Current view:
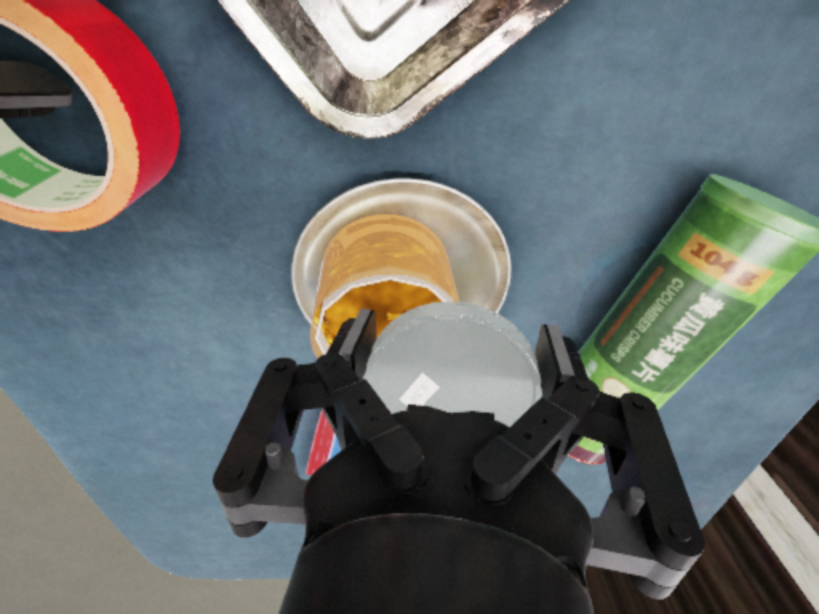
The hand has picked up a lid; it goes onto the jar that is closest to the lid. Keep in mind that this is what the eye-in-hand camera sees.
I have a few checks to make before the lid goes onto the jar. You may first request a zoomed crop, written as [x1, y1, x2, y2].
[280, 140, 660, 520]
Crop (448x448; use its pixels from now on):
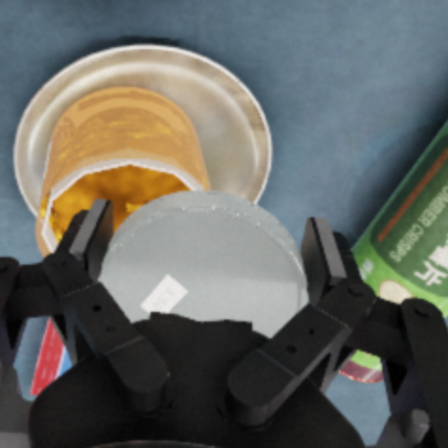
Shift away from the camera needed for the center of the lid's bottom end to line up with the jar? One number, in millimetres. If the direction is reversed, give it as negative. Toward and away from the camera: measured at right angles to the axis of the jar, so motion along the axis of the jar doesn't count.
-9.3
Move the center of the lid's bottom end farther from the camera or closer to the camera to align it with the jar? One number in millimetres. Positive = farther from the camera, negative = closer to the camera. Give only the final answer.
-9.3
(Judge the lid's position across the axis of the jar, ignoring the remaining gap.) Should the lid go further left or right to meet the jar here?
left
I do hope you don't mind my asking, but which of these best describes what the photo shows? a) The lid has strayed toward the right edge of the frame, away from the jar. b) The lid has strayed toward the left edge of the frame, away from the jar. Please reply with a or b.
a
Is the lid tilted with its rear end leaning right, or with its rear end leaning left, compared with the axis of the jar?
left
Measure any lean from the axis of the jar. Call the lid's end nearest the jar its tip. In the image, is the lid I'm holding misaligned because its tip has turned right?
Yes
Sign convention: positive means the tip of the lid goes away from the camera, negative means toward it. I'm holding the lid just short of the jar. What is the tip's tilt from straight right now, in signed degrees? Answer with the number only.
15
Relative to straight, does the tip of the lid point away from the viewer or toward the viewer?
away
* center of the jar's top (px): [128, 233]
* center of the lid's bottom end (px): [201, 281]
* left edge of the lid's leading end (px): [104, 283]
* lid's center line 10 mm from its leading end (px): [200, 295]
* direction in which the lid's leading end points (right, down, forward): [0.12, -0.40, 0.91]
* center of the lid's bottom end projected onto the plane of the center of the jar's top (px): [194, 241]
